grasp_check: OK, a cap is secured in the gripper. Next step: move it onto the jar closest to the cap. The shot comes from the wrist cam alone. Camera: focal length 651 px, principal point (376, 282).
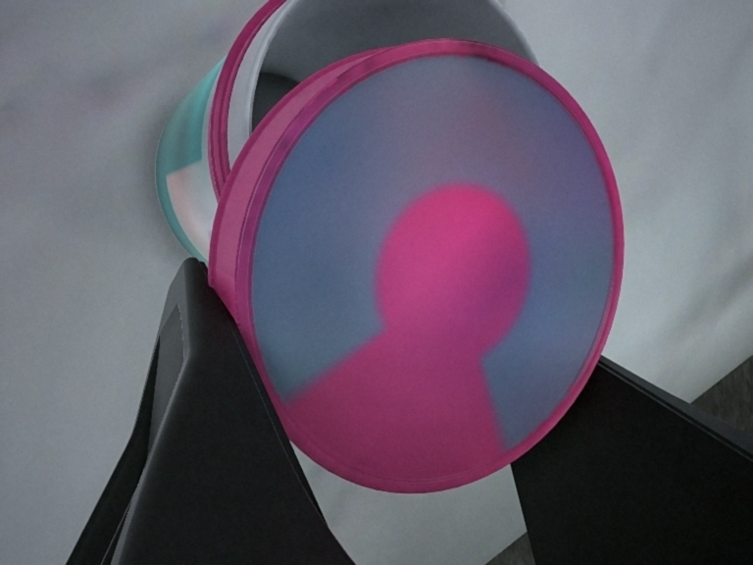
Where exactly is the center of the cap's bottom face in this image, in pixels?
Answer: (418, 266)

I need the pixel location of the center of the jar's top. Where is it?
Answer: (421, 143)

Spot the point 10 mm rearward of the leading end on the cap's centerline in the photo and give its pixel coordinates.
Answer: (450, 275)

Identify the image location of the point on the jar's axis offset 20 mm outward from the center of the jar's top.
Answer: (487, 128)

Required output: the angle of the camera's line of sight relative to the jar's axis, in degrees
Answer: 33

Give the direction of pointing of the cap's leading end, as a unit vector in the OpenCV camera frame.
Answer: [-0.45, -0.16, 0.88]

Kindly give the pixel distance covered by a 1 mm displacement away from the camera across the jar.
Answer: 4.5

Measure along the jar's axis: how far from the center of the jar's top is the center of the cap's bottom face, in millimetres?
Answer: 9.1 mm

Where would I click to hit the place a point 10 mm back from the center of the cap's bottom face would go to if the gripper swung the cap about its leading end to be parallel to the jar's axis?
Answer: (451, 269)

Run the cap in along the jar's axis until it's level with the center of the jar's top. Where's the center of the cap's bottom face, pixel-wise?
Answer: (393, 264)

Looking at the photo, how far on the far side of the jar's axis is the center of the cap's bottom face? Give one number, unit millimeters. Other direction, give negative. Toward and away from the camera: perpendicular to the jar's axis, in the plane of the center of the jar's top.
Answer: -8.2

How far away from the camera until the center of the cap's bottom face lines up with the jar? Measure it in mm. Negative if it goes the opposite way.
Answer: 8.2

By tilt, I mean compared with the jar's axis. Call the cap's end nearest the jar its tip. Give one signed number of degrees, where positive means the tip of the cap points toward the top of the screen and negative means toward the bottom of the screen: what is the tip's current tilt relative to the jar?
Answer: 5

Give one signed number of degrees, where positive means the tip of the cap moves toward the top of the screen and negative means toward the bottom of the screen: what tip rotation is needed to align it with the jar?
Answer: -5

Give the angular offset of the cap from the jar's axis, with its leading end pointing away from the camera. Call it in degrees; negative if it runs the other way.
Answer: 2

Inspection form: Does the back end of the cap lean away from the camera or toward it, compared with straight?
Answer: The back end leans 2° toward the camera.
